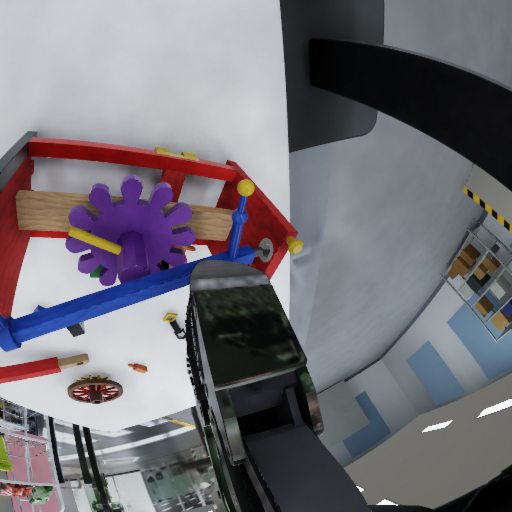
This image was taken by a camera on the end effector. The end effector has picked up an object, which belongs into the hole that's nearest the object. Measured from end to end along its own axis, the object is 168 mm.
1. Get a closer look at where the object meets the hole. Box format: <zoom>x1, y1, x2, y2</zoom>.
<zoom>200, 190, 300, 290</zoom>
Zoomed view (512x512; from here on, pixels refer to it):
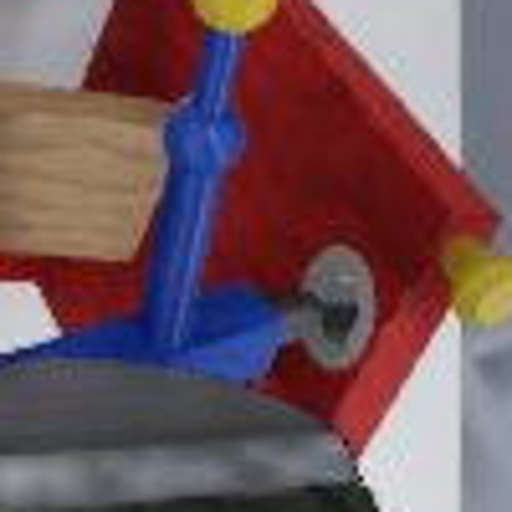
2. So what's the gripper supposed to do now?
Swing the object's back end 17° up in the image, pivoting on its leading end. Then slide it straight in.
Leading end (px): [312, 307]
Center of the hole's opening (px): [337, 308]
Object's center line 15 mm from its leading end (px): [209, 341]
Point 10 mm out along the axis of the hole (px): [268, 304]
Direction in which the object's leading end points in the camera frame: [0.78, -0.26, 0.57]
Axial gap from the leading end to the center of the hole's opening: 3.9 mm
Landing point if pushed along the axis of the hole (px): [338, 309]
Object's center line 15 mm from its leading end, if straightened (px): [204, 302]
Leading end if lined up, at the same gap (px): [311, 306]
